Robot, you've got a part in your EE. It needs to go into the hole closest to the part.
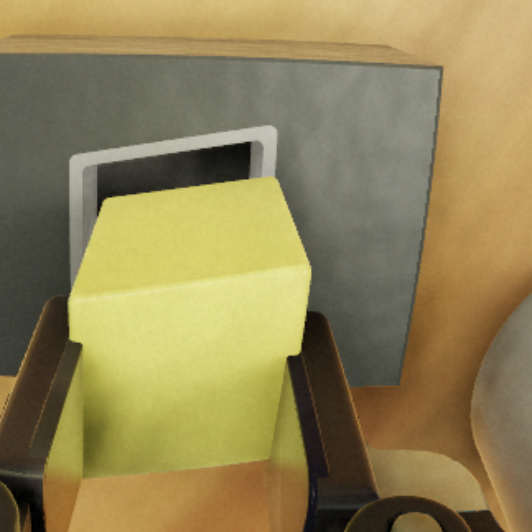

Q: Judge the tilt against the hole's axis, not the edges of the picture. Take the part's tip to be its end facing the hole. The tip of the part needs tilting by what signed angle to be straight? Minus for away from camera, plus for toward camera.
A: -3°

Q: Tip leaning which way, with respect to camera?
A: Toward the camera.

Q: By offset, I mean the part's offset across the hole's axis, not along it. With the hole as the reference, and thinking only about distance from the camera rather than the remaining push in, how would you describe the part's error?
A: Further from the camera than the target

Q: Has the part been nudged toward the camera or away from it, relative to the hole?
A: Away from it

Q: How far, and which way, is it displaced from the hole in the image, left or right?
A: 3.1 mm right

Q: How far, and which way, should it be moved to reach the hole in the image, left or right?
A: 3.1 mm left

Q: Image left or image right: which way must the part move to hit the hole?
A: Image left
